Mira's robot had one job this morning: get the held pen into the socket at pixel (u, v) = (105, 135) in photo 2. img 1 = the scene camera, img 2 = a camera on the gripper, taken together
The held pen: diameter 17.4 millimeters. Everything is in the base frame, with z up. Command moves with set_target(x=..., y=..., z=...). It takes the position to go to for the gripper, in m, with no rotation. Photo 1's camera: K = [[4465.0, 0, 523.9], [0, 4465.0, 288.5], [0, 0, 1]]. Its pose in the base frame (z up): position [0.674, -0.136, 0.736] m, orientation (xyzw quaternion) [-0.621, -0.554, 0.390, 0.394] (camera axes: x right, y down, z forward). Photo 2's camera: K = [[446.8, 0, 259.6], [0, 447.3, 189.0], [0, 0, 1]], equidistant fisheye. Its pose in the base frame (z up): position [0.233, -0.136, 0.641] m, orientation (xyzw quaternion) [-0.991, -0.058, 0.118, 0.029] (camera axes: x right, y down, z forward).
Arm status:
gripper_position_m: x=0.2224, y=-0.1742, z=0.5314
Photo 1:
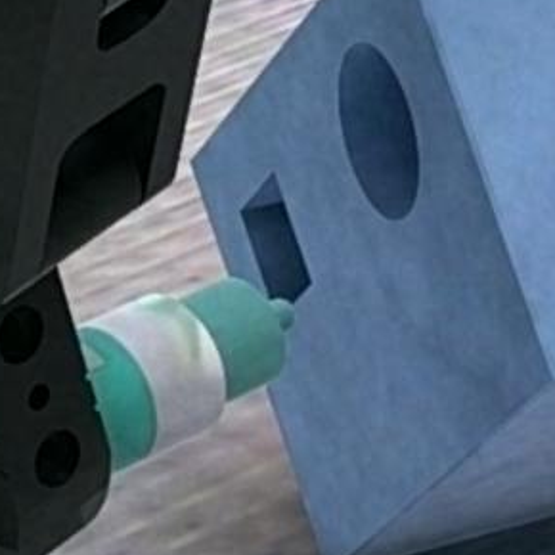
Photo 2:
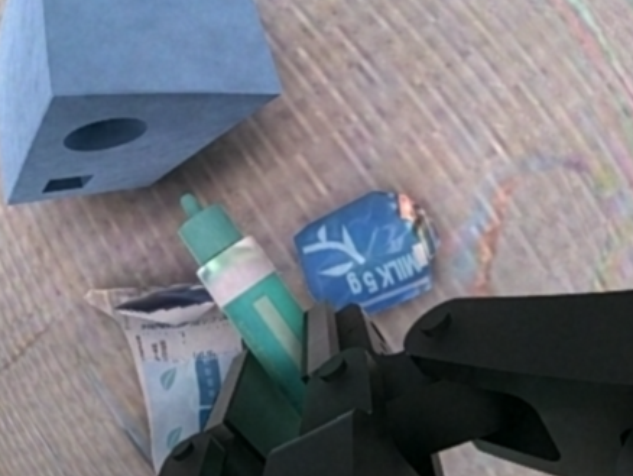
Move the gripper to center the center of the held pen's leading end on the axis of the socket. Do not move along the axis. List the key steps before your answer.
Now at x=0.2224, y=-0.1742, z=0.5314
Move by x=-0.0102, y=-0.0044, z=0.0153
x: 0.2224 - 0.0102 = 0.2122
y: -0.1742 - 0.0044 = -0.1786
z: 0.5314 + 0.0153 = 0.5467
=> set_target(x=0.2122, y=-0.1786, z=0.5467)
